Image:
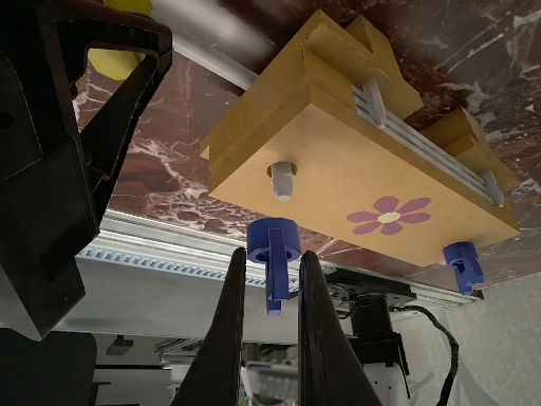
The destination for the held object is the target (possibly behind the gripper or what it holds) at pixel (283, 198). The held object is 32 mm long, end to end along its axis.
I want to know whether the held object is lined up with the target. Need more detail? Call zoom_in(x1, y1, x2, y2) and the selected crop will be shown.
zoom_in(190, 180, 360, 350)
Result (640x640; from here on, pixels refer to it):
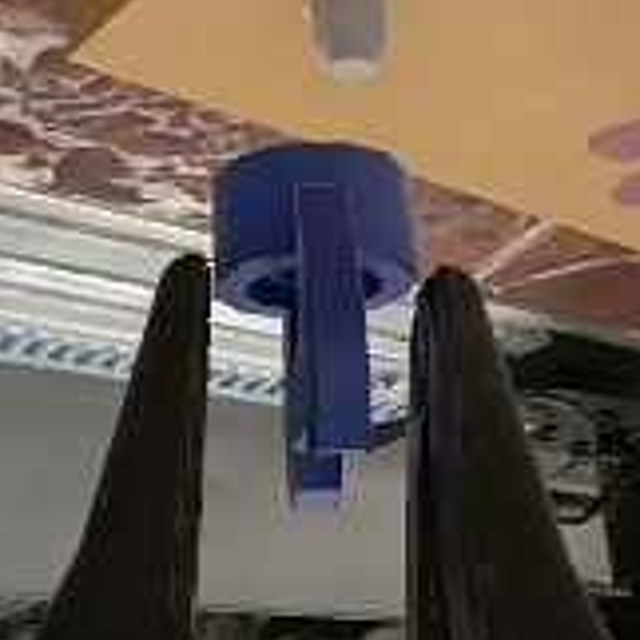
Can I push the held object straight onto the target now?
No. Swing the held object's rear end 3° nearer to the camera, pivoting on its leading end. Shift the held object 6 mm to the right and 4 mm further from the camera. Then guide it straight on.
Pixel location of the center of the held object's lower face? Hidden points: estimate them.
(308, 180)
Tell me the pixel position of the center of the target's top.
(351, 69)
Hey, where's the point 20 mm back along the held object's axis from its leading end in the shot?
(319, 361)
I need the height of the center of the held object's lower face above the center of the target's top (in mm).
16
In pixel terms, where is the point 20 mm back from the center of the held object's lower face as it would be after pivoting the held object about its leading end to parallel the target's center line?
(320, 358)
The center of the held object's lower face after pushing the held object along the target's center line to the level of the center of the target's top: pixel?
(301, 53)
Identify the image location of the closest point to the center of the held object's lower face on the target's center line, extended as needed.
(362, 193)
